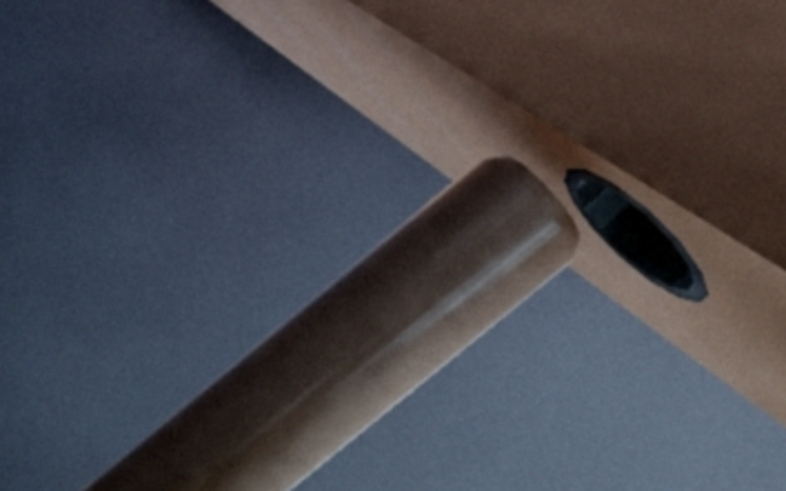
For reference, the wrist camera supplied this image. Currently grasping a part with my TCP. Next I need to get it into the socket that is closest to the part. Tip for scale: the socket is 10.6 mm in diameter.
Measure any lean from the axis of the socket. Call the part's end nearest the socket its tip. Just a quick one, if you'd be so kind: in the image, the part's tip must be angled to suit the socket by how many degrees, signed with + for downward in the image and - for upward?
-2.8°

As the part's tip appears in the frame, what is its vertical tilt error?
Tip tilted down

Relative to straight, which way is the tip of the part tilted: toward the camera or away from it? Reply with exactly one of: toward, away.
toward

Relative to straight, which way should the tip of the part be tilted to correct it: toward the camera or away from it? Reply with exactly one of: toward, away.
away

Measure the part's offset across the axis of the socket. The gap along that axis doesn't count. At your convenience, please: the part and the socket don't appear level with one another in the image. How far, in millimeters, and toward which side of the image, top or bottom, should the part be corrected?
Toward the bottom, 6.2 mm

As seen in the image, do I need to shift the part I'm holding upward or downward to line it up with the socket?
downward

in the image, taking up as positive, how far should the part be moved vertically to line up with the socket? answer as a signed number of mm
-6.2 mm

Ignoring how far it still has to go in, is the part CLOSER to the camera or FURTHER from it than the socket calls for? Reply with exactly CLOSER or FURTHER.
CLOSER

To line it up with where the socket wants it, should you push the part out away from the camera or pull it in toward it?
Push out

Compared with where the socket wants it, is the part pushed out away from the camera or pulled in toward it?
Pulled in
